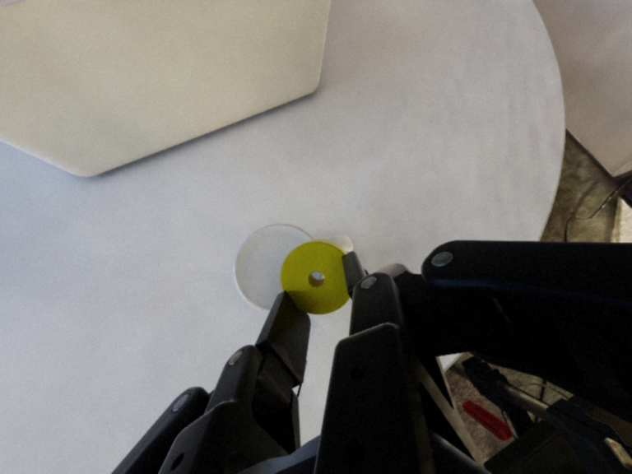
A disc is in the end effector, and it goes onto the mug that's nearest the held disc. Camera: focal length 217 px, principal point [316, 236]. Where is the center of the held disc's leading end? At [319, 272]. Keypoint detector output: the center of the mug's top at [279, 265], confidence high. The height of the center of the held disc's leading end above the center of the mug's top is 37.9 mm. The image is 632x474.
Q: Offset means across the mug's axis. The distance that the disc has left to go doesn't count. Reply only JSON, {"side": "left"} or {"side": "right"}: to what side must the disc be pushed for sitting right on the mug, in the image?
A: {"side": "left"}

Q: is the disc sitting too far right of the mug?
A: yes

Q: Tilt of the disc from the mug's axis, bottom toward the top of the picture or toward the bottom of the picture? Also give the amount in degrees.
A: Up, 24°

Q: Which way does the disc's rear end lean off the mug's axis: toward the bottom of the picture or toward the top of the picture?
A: Down

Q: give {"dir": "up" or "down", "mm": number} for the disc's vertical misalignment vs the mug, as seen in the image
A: {"dir": "down", "mm": 9.3}

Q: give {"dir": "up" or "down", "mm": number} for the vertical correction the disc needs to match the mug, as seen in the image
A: {"dir": "up", "mm": 9.3}

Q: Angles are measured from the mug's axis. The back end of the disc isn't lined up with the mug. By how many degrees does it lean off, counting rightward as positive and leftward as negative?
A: -9°

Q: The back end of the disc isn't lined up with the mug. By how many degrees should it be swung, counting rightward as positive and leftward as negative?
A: +9°

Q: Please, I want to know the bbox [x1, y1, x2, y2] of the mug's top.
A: [241, 230, 316, 304]

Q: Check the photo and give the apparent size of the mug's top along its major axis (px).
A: 76 px

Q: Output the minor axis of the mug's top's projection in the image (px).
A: 72 px

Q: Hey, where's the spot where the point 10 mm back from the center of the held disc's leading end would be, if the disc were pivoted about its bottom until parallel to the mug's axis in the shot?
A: [320, 270]

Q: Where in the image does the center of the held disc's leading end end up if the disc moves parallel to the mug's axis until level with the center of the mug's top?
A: [316, 279]

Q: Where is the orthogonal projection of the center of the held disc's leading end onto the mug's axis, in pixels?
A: [270, 255]
